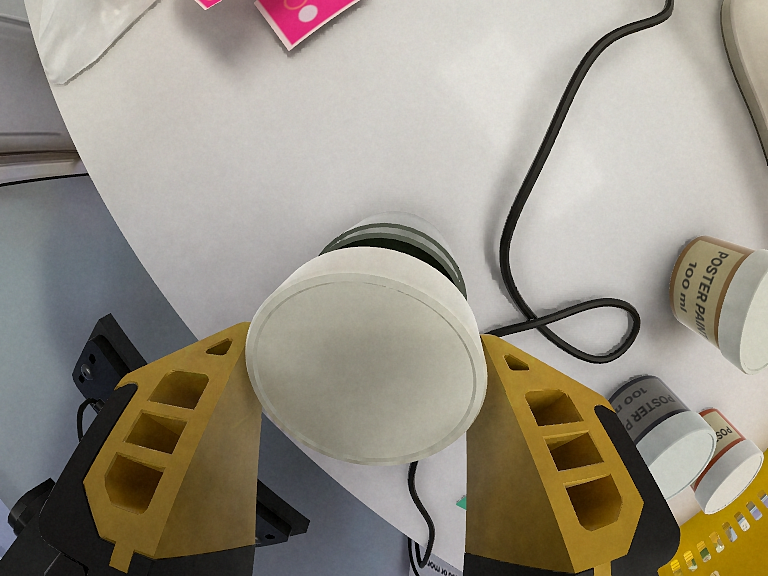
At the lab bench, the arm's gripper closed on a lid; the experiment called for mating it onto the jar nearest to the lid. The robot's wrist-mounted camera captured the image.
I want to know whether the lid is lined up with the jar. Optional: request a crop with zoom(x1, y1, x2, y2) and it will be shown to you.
zoom(190, 130, 540, 480)
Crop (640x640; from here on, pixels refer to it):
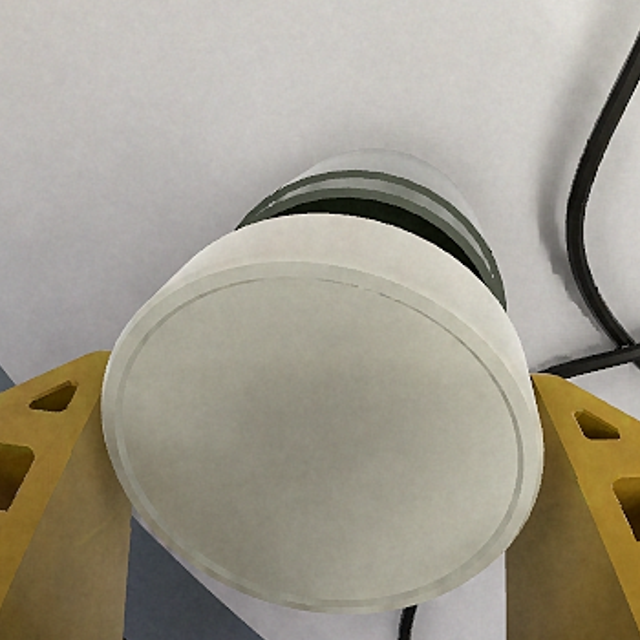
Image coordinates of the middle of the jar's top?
[348, 346]
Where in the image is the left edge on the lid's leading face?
[145, 347]
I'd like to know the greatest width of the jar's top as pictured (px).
311
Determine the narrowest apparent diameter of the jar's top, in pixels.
286
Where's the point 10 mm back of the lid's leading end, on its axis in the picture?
[316, 449]
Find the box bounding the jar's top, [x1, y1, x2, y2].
[197, 188, 506, 477]
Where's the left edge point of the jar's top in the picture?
[197, 300]
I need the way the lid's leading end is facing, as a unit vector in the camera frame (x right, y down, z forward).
[0.13, -0.38, 0.92]
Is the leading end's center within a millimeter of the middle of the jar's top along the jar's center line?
No
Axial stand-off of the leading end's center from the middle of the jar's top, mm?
12 mm
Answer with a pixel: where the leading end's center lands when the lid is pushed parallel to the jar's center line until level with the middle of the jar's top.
[340, 368]
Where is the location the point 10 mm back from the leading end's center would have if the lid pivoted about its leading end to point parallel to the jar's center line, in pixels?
[318, 443]
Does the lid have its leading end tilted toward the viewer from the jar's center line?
Yes
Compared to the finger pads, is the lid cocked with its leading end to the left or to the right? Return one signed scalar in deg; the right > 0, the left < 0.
+9
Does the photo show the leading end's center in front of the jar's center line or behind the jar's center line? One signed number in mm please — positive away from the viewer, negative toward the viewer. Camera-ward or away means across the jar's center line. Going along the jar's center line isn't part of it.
+4
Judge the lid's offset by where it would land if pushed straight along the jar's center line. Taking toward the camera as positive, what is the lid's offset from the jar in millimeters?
-4 mm
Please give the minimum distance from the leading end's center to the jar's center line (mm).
4
